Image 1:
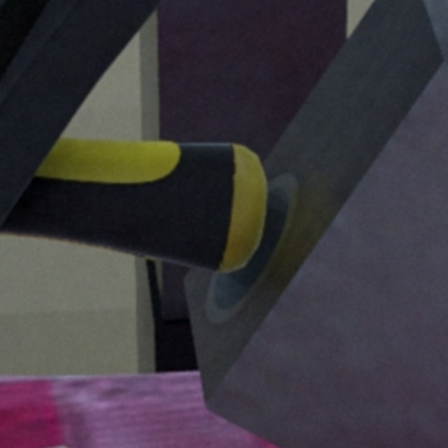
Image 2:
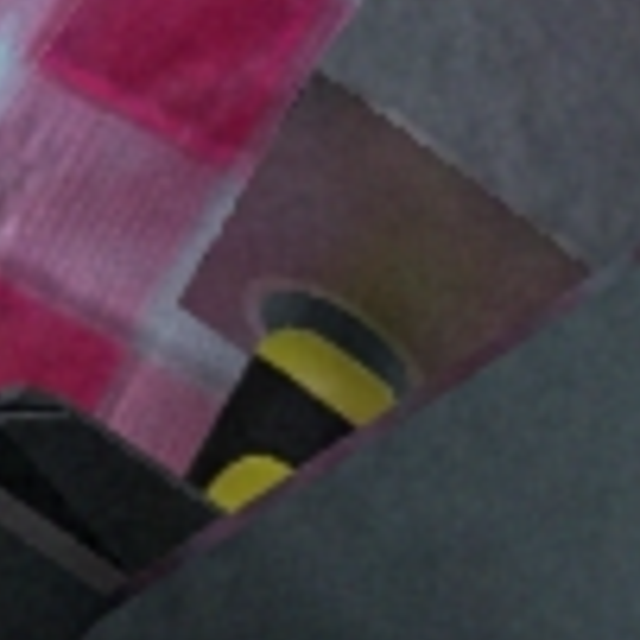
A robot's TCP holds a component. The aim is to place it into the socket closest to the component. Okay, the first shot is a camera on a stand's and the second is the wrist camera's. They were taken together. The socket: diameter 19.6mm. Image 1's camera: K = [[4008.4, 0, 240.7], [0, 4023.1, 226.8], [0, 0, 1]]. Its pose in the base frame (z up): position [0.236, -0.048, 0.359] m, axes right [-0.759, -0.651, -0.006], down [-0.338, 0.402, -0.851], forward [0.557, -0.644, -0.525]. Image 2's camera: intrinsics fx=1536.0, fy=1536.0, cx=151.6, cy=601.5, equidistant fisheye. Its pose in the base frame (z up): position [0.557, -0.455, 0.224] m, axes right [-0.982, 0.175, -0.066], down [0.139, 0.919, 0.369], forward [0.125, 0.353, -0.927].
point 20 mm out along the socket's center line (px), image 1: (133, 183)
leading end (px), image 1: (259, 212)
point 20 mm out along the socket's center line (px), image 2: (238, 488)
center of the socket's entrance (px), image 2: (333, 349)
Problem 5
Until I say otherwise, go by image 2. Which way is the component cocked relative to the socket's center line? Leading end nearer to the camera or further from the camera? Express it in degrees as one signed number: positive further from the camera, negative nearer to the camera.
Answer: -23.0
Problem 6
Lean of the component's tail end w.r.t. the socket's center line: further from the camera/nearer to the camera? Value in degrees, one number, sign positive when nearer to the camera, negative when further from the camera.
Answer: -23.0
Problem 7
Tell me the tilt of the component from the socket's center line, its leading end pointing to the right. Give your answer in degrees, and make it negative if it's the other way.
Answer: 1.9
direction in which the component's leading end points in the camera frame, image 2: [0.58, -0.80, -0.16]
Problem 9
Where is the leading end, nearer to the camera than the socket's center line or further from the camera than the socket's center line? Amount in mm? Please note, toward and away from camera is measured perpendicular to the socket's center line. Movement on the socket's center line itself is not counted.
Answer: nearer, 5.8 mm
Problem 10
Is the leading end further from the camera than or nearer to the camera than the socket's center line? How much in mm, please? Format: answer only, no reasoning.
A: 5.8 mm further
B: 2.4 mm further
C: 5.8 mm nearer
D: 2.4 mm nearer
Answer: C
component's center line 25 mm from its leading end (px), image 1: (86, 191)
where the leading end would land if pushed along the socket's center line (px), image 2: (363, 342)
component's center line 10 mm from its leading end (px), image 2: (297, 435)
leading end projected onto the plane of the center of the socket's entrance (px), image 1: (275, 220)
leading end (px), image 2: (351, 360)
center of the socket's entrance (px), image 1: (251, 247)
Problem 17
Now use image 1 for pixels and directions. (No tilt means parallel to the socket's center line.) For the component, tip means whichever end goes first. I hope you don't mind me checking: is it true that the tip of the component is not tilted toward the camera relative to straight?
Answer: No
